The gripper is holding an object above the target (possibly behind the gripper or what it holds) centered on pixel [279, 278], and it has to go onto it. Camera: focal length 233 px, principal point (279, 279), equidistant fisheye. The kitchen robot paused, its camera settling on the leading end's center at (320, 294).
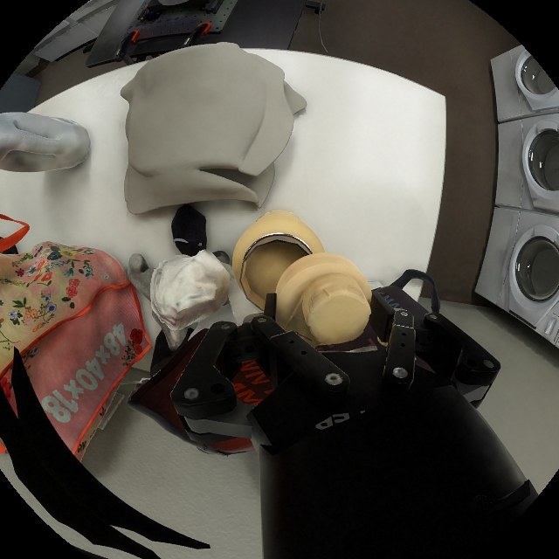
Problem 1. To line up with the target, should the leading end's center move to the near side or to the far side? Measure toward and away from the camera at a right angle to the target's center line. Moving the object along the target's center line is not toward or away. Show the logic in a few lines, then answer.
Leading end at (320, 294), target at (279, 278)
Gap along the axis ≈ 11.2 mm
Pushed straight on, it lands at (318, 289)
Its miss has a component of 18.4 px to the far side
Scale that way ≈ 1.17 px/mm
Offset = 18.4 / 1.17 = 15.7 mm
Answer: Near side
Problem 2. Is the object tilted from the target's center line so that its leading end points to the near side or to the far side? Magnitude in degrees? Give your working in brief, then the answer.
If it were straight, the object would be seen about 25° from end-on
It's seen about 33° from end-on
Its back end leans 33 - 25 = 8° to the far side, so its leading end points to the near side
Answer: Near side, 8 degrees
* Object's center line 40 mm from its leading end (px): (331, 327)
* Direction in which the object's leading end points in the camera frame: [-0.02, -0.46, 0.89]
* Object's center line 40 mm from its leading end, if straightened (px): (330, 319)
